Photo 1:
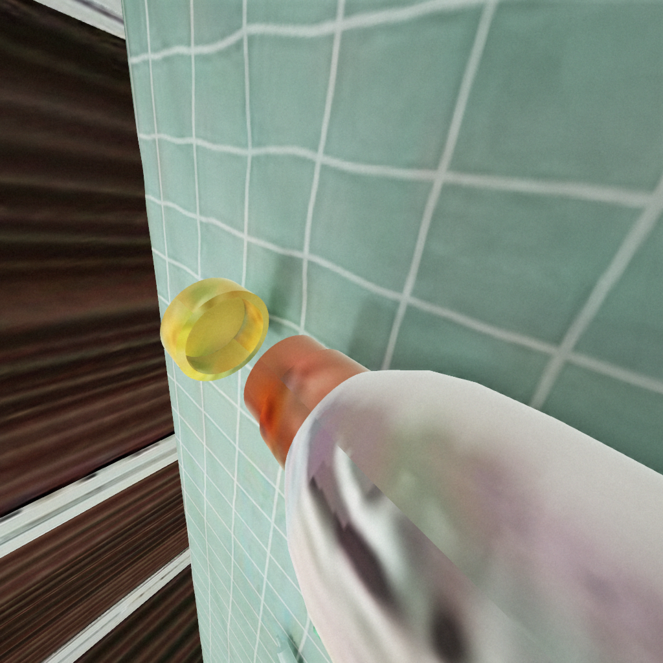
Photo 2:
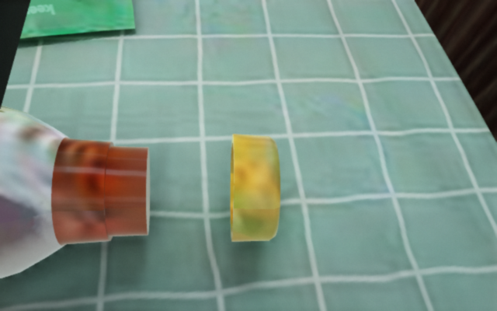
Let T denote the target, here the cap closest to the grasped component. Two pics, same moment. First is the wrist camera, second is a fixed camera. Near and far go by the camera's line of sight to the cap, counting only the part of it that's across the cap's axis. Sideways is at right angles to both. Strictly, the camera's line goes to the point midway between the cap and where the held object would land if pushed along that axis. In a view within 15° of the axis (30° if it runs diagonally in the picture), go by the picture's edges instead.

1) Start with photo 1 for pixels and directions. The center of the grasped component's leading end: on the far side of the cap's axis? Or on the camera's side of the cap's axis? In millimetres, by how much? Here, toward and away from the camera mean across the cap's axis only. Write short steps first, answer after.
Photo 1: leading end at (286, 377), cap at (228, 337)
Photo 2: leading end at (149, 190), cap at (232, 187)
Let g be the gap along the axis, d the offset away from photo 1's camera, and s the offset downward in photo 1
s ≈ -2.5 mm
In photo 1 it looks 24.8 mm out along the axis: 0.71 g + 0.7 d + 0.01 s = 24.8
In photo 2 it looks 33.2 mm out along the axis: 1.0 g + 0.04 d - 0.02 s = 33.2
Solving: g = 33.1 mm, d = 1.9 mm
Answer: 1.9 mm to the far side
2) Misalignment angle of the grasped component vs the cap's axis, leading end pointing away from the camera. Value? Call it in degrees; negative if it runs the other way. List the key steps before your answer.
If it were straight, the grasped component would be seen about 59° from end-on
It's seen about 50° from end-on
Its tail end leans 59 - 50 = 9° towards the camera, so its leading end points away from the camera
Answer: +9
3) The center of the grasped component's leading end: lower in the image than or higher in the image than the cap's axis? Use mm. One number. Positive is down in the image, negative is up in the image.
-2.5
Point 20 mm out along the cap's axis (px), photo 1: (257, 362)
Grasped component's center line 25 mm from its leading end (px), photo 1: (331, 418)
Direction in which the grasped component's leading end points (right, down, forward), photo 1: [-0.67, -0.42, 0.62]
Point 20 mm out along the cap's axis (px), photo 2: (181, 186)
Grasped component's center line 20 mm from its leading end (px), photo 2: (95, 191)
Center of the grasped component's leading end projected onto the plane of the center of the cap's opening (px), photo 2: (232, 191)
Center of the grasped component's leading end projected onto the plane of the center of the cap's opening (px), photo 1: (234, 335)
